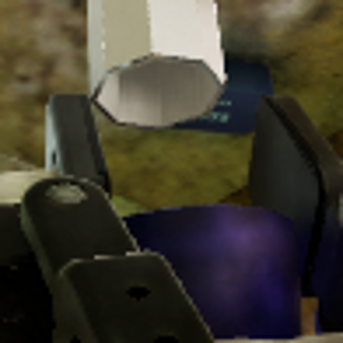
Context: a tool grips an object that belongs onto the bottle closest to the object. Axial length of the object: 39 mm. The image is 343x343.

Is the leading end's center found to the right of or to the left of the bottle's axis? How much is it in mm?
Right, 4 mm
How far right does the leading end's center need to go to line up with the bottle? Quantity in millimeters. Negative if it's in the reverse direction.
-4
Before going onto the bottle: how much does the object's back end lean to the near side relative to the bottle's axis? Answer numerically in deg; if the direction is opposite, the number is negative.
-9.7
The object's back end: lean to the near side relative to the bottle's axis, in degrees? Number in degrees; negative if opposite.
-9.7
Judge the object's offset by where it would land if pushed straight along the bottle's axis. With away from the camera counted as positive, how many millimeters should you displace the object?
-10 mm
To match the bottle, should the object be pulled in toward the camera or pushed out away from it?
Pulled in
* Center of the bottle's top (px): [158, 94]
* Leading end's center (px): [191, 236]
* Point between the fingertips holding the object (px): [169, 138]
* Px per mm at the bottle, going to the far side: 3.3
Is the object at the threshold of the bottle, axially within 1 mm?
No
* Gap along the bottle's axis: 23 mm
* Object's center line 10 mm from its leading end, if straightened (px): [195, 290]
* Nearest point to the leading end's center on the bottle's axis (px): [167, 212]
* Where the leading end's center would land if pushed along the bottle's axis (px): [181, 121]
